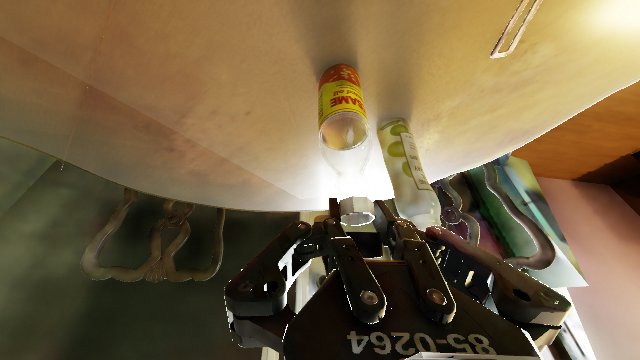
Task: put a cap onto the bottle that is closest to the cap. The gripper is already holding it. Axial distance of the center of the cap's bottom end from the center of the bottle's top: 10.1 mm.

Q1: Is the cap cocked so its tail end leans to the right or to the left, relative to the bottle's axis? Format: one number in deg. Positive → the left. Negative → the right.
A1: +5

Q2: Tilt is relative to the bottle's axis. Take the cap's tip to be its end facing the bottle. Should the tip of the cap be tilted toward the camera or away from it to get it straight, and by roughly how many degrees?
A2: Away from the camera, 17°
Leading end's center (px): (357, 231)
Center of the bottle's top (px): (356, 219)
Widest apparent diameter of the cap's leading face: 46 px
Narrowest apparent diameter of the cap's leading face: 0 px
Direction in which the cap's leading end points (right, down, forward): [0.01, -0.96, 0.26]
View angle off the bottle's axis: 69°
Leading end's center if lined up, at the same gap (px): (358, 231)
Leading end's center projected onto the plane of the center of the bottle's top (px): (356, 219)
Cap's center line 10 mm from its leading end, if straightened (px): (359, 244)
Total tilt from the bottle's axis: 18°
